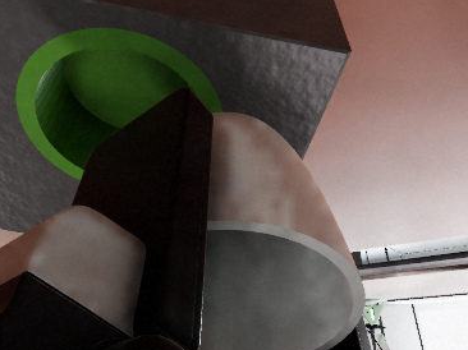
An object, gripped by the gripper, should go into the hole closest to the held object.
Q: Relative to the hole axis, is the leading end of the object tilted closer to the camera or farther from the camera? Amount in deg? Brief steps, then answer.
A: If it were straight, the object would be seen about 43° from end-on
It's seen about 41° from end-on
Its rear end leans 43 - 41 = 2° closer to the camera, so its leading end points farther from the camera
=> 2° farther
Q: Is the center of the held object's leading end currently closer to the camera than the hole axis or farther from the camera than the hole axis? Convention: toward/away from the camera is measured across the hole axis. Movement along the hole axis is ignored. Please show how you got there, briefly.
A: Leading end at (225, 160), hole at (120, 122)
Gap along the axis ≈ 12.3 mm
Pushed straight in, it lands at (227, 125)
Its miss has a component of 17.5 px closer to the camera
Scale that way ≈ 3.18 px/mm
Offset = 17.5 / 3.18 = 5.5 mm
=> Closer
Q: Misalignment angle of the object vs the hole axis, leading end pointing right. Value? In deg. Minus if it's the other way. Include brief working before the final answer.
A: Leading end at (225, 160)
30 mm back along its center line: (225, 277)
If it were straight, that would be at (219, 280)
The difference has a component of 5.3 px right
At about 5.82 px/mm, that's 5.3 / 5.82 = 0.9 mm
Its rear end leans asin(0.9 / 30) = 2° that way, so its leading end points left
=> -2
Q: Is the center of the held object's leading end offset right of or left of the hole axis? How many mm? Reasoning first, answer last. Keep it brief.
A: Leading end at (225, 160), hole at (120, 122)
Gap along the axis ≈ 12.3 mm
Pushed straight in, it lands at (227, 125)
Its miss has a component of 105.3 px right
Scale that way ≈ 4.12 px/mm
Offset = 105.3 / 4.12 = 25.6 mm
=> 25.6 mm right
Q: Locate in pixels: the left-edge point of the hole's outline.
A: (34, 106)
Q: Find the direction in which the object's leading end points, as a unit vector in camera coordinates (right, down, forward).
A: [0.04, -0.63, 0.78]
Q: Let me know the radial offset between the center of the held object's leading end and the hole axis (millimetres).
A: 26.1
